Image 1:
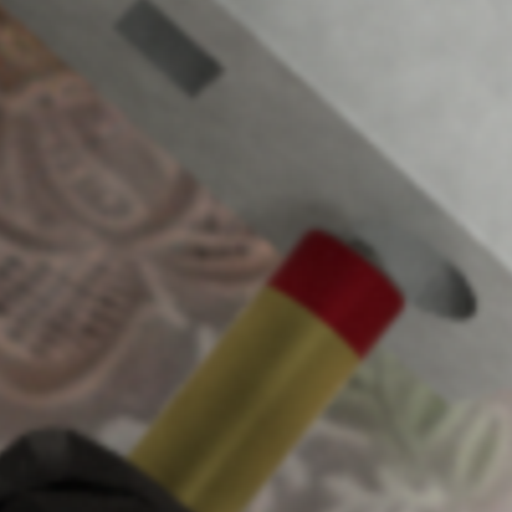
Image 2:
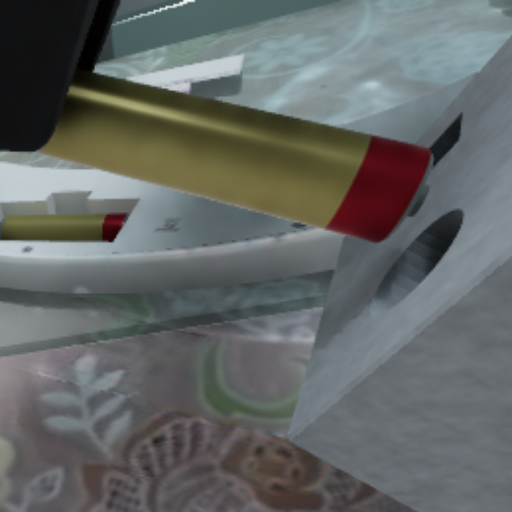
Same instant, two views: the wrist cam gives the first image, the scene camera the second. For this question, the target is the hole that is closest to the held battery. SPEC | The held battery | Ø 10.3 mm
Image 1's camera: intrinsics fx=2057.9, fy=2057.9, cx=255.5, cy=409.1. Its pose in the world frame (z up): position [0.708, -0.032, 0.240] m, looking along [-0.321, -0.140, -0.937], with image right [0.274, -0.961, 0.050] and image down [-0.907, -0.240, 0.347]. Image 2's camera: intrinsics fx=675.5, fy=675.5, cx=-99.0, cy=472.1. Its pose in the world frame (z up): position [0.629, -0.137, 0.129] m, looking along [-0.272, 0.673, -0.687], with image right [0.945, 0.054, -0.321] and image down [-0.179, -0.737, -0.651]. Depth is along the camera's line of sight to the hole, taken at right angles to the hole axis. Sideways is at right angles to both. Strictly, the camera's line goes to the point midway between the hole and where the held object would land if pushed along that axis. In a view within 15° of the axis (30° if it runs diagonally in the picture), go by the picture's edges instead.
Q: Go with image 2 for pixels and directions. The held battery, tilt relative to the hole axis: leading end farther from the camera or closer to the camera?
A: Closer
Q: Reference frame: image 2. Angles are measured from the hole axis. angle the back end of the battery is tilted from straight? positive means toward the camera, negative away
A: -3°
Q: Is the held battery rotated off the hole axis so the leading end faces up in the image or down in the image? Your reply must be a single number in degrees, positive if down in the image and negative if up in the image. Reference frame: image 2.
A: -11
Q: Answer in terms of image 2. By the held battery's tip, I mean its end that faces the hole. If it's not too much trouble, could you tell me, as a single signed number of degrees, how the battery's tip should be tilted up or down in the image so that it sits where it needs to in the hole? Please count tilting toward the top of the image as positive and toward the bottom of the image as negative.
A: -11°
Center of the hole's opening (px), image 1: (413, 270)
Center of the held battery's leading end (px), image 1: (369, 251)
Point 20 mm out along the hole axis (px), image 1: (276, 451)
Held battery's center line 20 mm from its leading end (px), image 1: (217, 442)
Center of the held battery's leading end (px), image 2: (420, 201)
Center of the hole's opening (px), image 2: (414, 263)
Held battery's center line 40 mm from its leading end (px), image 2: (77, 117)
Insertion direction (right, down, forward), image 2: [0.85, 0.51, -0.13]
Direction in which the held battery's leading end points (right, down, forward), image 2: [0.88, 0.38, -0.28]
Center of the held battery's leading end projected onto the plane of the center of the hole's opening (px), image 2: (446, 214)
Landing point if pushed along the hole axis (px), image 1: (390, 223)
